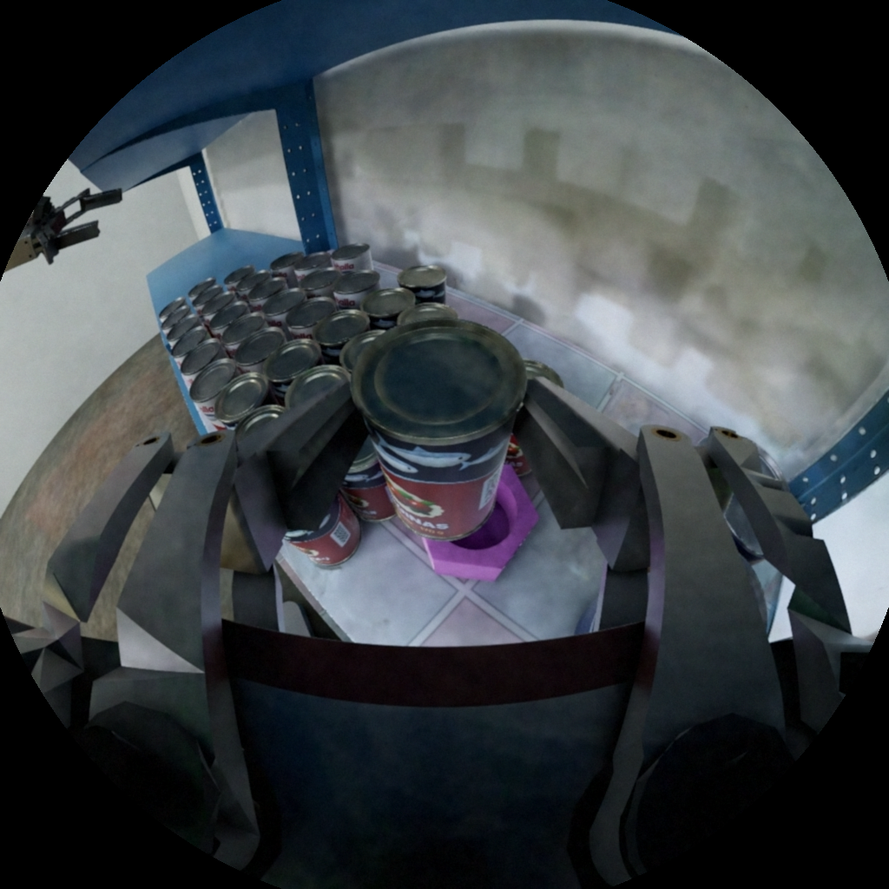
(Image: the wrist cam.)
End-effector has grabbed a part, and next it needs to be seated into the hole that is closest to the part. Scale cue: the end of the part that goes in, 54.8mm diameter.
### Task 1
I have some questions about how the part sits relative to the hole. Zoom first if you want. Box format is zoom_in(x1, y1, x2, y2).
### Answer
zoom_in(240, 310, 630, 700)
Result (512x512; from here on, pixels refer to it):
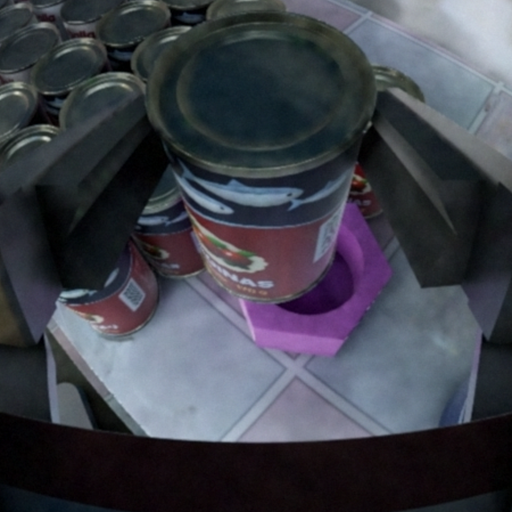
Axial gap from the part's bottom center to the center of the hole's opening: 49.1 mm
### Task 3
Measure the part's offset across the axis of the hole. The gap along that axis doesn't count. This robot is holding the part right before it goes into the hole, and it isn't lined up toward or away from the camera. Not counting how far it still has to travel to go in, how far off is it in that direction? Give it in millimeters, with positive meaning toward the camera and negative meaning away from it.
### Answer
+12.5 mm
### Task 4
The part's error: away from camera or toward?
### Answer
Toward the camera.
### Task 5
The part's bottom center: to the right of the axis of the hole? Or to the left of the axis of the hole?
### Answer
Left
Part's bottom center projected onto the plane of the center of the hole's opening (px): (269, 281)
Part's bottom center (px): (267, 238)
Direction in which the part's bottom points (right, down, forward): [0.02, 0.56, 0.83]
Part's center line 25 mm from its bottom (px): (266, 208)
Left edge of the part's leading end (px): (201, 232)
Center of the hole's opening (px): (308, 261)
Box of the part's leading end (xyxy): [200, 181, 335, 304]
